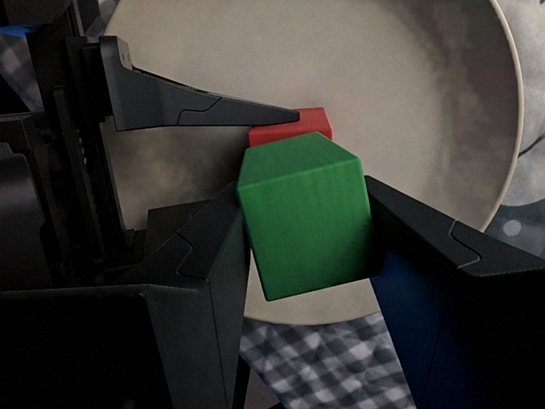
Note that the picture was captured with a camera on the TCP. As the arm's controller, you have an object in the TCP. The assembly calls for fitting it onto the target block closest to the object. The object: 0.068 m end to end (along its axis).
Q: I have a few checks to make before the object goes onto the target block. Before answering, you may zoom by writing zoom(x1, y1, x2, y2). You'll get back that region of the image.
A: zoom(180, 30, 420, 270)
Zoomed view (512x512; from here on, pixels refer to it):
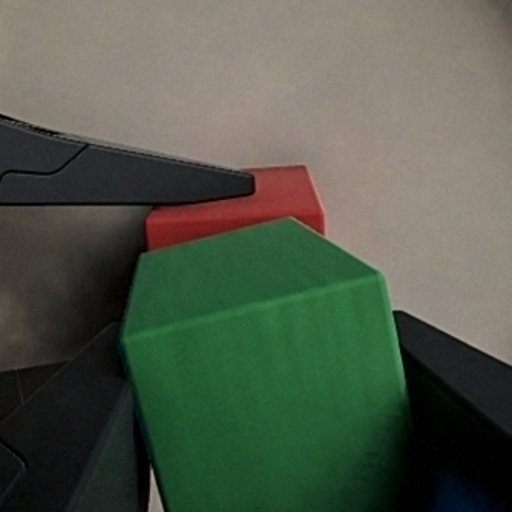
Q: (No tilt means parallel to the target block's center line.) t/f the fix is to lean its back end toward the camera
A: false
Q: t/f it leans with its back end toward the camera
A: true
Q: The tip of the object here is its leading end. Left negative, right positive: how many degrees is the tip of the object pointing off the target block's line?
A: -6°
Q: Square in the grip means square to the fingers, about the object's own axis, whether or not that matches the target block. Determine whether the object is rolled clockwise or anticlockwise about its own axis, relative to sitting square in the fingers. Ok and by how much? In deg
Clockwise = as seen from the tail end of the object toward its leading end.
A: anticlockwise, 11°
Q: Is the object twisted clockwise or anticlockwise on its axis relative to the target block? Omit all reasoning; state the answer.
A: anticlockwise
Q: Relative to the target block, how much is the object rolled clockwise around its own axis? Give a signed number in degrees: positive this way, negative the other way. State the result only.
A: -10
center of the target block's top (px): (237, 303)
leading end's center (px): (233, 312)
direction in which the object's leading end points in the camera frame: [-0.03, -0.25, 0.97]
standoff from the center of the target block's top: 4 mm
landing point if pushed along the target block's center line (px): (234, 306)
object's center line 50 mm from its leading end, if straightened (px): (217, 429)
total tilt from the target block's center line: 9°
